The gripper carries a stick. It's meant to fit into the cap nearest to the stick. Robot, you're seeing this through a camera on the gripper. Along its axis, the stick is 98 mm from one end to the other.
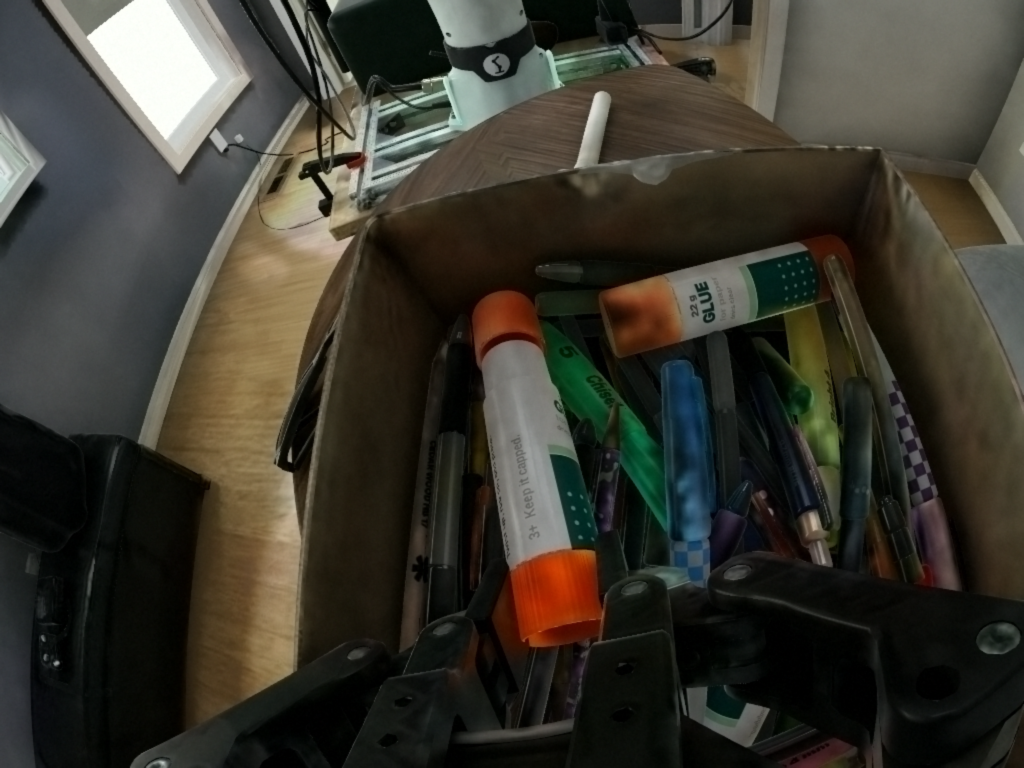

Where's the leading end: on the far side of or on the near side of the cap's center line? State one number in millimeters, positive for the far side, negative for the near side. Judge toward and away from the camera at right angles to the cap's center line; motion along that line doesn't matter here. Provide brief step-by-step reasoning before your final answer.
Leading end at (513, 364), cap at (511, 356)
Gap along the axis ≈ 2.2 mm
Pushed straight in, it lands at (512, 359)
Its miss has a component of 3.0 px to the far side
Scale that way ≈ 1.93 px/mm
Offset = 3.0 / 1.93 = 1.6 mm
Answer: 1.6
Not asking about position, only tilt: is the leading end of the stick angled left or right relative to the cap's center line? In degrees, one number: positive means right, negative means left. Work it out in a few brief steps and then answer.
Leading end at (513, 364)
50 mm back along its center line: (537, 478)
If it were straight, that would be at (535, 479)
The difference has a component of 2.6 px right
At about 3.31 px/mm, that's 2.6 / 3.31 = 0.8 mm
Its tail end leans asin(0.8 / 50) = 1° that way, so its leading end points left
Answer: -1
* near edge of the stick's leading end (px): (508, 340)
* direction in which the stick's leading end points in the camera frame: [-0.15, -0.72, 0.68]
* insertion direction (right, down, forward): [-0.13, -0.72, 0.68]
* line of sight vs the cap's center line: 44 deg
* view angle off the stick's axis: 45 deg
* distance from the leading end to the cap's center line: 1.5 mm
